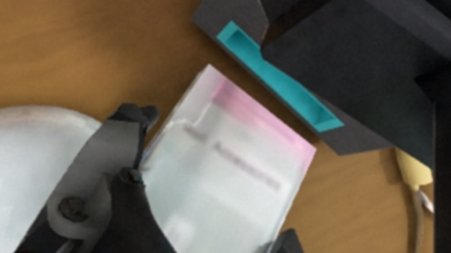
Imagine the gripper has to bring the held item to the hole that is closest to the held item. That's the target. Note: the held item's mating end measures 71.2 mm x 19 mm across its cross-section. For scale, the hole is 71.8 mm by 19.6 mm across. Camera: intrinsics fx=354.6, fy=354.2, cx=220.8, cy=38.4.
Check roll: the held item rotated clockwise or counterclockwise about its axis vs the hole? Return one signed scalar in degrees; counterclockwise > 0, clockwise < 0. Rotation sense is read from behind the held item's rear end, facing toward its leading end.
-1

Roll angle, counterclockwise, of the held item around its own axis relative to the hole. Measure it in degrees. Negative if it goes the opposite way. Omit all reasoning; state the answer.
-1

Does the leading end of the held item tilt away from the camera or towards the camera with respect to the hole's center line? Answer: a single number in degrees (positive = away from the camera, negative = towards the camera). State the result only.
-5

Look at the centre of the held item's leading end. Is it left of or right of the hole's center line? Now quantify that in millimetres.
0 mm

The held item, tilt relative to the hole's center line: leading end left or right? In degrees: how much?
4° left

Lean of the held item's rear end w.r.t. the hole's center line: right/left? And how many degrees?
4° right

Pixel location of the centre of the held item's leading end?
x=255, y=109

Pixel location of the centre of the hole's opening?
x=277, y=79

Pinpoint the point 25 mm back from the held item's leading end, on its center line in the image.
x=231, y=149

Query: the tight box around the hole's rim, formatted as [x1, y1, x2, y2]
[224, 28, 335, 125]

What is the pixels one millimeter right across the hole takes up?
1.8

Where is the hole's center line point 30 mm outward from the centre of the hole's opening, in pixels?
x=249, y=118

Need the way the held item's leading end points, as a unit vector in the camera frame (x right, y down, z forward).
[0.53, -0.71, 0.46]

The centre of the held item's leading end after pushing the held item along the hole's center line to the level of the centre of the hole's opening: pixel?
x=276, y=80

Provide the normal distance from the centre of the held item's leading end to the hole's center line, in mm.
2
